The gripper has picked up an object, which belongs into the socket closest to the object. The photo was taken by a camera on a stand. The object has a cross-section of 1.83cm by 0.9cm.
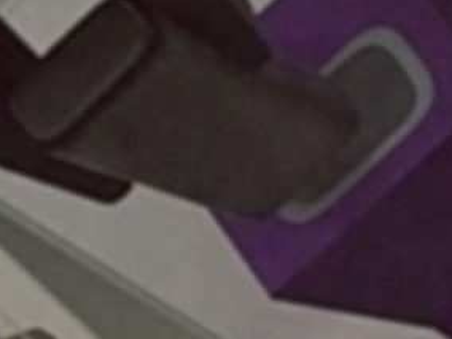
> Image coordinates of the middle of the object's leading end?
(294, 151)

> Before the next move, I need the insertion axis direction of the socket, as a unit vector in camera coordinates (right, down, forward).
[0.42, 0.12, 0.90]

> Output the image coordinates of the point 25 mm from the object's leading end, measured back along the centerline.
(207, 118)

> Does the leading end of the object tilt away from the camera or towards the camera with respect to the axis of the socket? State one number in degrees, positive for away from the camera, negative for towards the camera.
4

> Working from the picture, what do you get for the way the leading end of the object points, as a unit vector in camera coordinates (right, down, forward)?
[0.34, 0.16, 0.93]

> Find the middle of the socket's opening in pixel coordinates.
(338, 124)

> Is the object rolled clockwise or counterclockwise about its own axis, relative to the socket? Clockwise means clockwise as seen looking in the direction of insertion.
Counterclockwise

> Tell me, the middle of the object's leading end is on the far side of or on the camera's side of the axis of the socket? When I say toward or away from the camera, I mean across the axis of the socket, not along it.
Far side

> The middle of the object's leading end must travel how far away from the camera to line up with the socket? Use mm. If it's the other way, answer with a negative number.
-1.7
